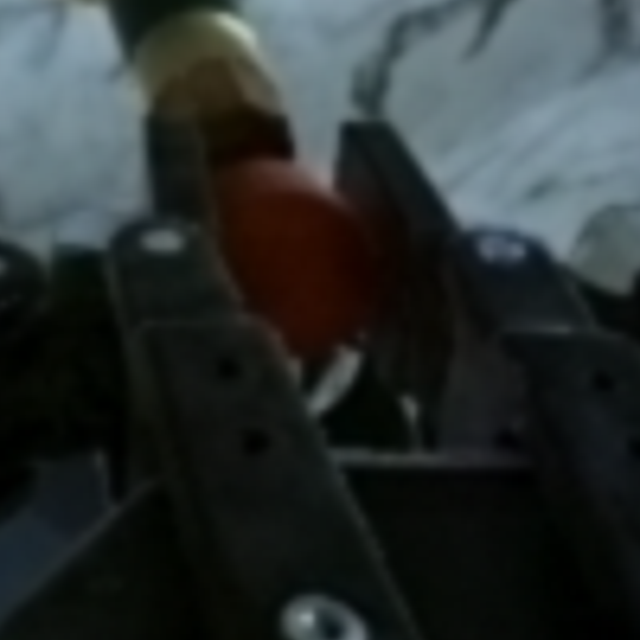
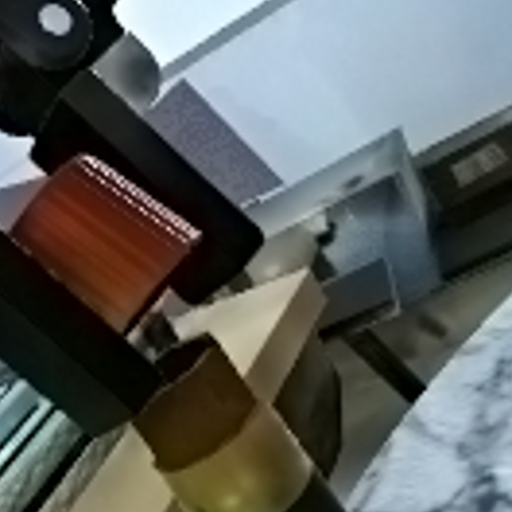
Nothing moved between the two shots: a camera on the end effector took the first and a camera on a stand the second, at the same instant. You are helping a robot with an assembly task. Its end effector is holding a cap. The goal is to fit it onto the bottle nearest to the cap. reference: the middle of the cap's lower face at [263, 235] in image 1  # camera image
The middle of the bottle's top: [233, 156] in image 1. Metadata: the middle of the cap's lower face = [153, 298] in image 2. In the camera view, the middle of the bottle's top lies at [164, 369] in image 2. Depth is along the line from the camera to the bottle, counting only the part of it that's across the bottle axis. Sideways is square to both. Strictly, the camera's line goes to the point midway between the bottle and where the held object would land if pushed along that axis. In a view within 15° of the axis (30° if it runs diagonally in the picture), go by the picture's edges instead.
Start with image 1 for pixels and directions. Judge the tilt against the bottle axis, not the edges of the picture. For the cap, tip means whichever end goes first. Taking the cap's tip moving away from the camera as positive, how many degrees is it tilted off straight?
23.3°
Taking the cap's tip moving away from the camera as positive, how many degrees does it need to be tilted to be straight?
-23.3°
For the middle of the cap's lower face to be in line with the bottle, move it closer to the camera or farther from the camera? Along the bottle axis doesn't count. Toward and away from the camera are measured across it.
Closer
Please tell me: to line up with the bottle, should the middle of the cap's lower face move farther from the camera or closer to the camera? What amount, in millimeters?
Closer, 6 mm
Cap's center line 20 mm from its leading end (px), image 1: [292, 289]
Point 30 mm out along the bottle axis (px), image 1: [294, 304]
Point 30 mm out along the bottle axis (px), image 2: [51, 204]
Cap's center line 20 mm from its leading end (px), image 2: [47, 212]
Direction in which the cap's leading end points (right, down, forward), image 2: [0.78, 0.63, -0.03]
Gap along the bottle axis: 11 mm
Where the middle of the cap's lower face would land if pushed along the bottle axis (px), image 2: [193, 358]
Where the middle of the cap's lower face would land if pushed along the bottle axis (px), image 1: [242, 186]
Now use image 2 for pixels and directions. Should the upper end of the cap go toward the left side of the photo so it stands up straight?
No
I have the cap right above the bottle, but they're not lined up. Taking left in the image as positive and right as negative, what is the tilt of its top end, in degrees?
16.7°
